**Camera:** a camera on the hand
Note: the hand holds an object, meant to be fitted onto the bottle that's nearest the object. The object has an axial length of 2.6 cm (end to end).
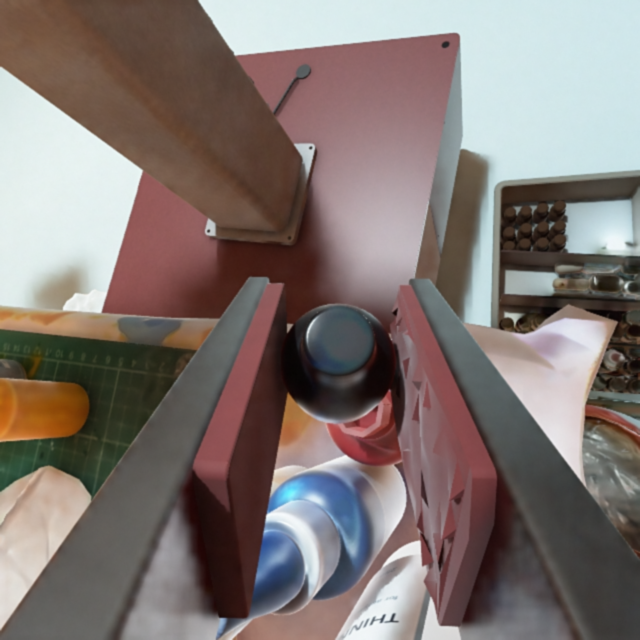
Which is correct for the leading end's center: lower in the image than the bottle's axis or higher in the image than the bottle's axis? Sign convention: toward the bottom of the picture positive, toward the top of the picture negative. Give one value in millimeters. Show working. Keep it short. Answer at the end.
Leading end at x=336, y=372, bottle at x=357, y=409
Gap along the axis ≈ 36.1 mm
Pushed straight on, it lands at x=376, y=383
Its miss has a component of 25.7 px toward the top of the picture
Scale that way ≈ 3.71 px/mm
Offset = 25.7 / 3.71 = 6.9 mm
Final answer: -6.9
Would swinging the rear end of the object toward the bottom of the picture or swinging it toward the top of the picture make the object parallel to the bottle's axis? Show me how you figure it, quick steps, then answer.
Leading end at x=336, y=372
20 mm back along its center line: x=338, y=352
If it were straight, that would be at x=296, y=361
The difference has a component of 8.3 px toward the top of the picture
At about 6.77 px/mm, that's 8.3 / 6.77 = 1.2 mm
Its rear end leans asin(1.2 / 20) = 3° that way, so its leading end points toward the bottom of the picture
Final answer: down
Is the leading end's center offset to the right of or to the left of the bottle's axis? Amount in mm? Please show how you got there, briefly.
Leading end at x=336, y=372, bottle at x=357, y=409
Gap along the axis ≈ 36.1 mm
Pushed straight on, it lands at x=376, y=383
Its miss has a component of 19.3 px to the right
Scale that way ≈ 3.57 px/mm
Offset = 19.3 / 3.57 = 5.4 mm
Final answer: right, 5.4 mm
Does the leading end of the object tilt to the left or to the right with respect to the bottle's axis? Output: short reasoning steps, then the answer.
Leading end at x=336, y=372
20 mm back along its center line: x=338, y=352
If it were straight, that would be at x=296, y=361
The difference has a component of 39.4 px to the right
At about 6.39 px/mm, that's 39.4 / 6.39 = 6.2 mm
Its rear end leans asin(6.2 / 20) = 18° that way, so its leading end points to the left
Final answer: left
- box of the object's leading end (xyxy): [287, 325, 386, 423]
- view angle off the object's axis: 9 degrees
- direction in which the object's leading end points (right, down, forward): [0.03, 0.27, 0.96]
